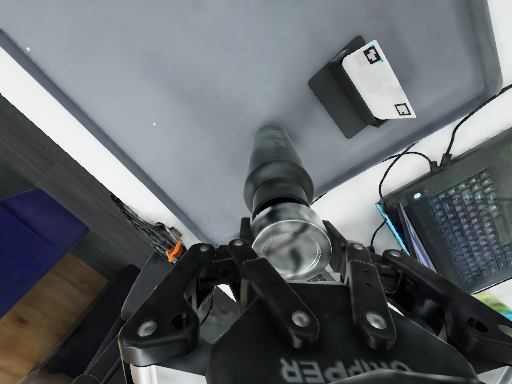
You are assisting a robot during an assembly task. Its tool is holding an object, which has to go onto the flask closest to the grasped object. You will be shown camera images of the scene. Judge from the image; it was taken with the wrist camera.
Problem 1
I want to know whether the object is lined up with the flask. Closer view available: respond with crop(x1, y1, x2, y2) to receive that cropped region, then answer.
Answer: crop(210, 140, 350, 280)
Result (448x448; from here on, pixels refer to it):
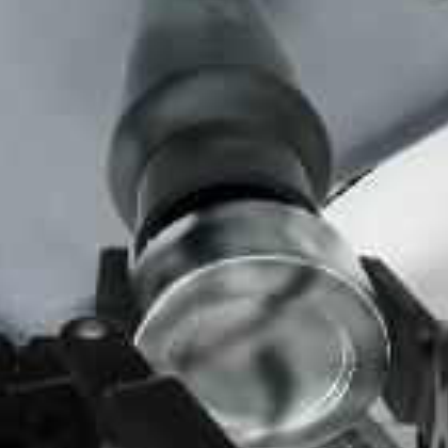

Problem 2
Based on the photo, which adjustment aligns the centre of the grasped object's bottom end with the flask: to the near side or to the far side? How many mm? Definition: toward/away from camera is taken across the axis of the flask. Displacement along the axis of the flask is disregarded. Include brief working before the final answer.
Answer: Leading end at (242, 302), flask at (231, 257)
Gap along the axis ≈ 12.6 mm
Pushed straight on, it lands at (237, 271)
Its miss has a component of 14.7 px to the far side
Scale that way ≈ 3.22 px/mm
Offset = 14.7 / 3.22 = 4.6 mm
Answer: near side, 4.6 mm

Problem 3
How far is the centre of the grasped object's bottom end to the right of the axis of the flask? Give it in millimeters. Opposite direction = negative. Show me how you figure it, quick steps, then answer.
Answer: Leading end at (242, 302), flask at (231, 257)
Gap along the axis ≈ 12.6 mm
Pushed straight on, it lands at (237, 271)
Its miss has a component of 4.1 px right
Scale that way ≈ 3.94 px/mm
Offset = 4.1 / 3.94 = 1.0 mm
Answer: 1.0
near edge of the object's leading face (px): (226, 200)
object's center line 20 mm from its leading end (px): (256, 361)
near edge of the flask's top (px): (217, 171)
